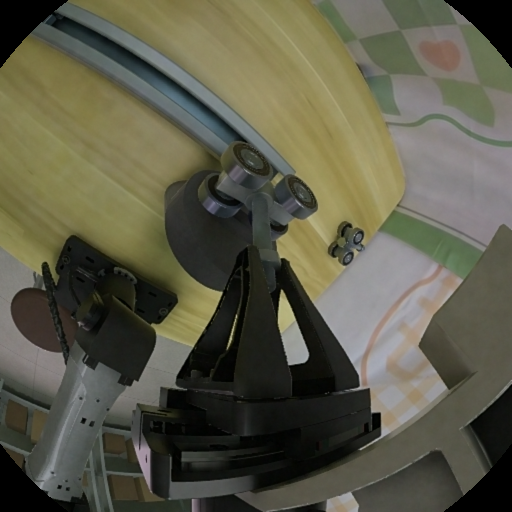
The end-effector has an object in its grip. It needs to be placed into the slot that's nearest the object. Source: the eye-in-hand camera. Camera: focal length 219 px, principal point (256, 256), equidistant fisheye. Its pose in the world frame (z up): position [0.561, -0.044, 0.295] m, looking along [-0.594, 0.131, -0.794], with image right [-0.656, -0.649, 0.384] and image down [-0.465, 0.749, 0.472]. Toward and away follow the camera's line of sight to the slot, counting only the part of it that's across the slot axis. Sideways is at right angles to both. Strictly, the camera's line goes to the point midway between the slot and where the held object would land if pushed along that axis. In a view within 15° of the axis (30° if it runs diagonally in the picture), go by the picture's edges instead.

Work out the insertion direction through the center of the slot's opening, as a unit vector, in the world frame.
[-0.03, 0.83, -0.56]

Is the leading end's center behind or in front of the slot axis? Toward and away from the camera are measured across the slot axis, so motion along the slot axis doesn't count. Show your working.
Leading end at (242, 211), slot at (238, 221)
Gap along the axis ≈ 27.1 mm
Pushed straight in, it lands at (220, 226)
Its miss has a component of 17.4 px toward the viewer
Scale that way ≈ 0.63 px/mm
Offset = 17.4 / 0.63 = 27.6 mm
So: In front

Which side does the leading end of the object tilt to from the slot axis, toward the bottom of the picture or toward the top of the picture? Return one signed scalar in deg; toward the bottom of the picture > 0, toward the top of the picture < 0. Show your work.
Leading end at (242, 211)
30 mm back along its center line: (264, 189)
If it were straight, that would be at (270, 193)
The difference has a component of 5.7 px toward the top of the picture
At about 1.34 px/mm, that's 5.7 / 1.34 = 4.3 mm
Its rear end leans asin(4.3 / 30) = 8° that way, so its leading end points toward the bottom of the picture
So: 8

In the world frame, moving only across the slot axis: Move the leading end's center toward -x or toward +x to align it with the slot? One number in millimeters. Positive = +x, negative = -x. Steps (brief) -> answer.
Move toward the bottom of the picture ≈ 4.7 mm, along [-0.85, 0.27, 0.45]
Move away from the viewer ≈ 27.6 mm, along [-0.52, -0.49, -0.70]
x: 4.7 × -0.85 + 27.6 × -0.52 = -18.3 mm
So: -18.3

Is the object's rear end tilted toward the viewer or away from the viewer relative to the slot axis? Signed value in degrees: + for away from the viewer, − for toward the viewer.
-8

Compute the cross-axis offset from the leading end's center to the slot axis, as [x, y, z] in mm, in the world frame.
[-18.4, -12.2, -17.2]

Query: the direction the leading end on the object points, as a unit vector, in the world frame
[-0.22, 0.79, -0.57]

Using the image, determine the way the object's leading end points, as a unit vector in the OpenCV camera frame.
[-0.59, 0.42, 0.69]

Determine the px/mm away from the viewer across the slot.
0.6

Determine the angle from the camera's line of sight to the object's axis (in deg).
51
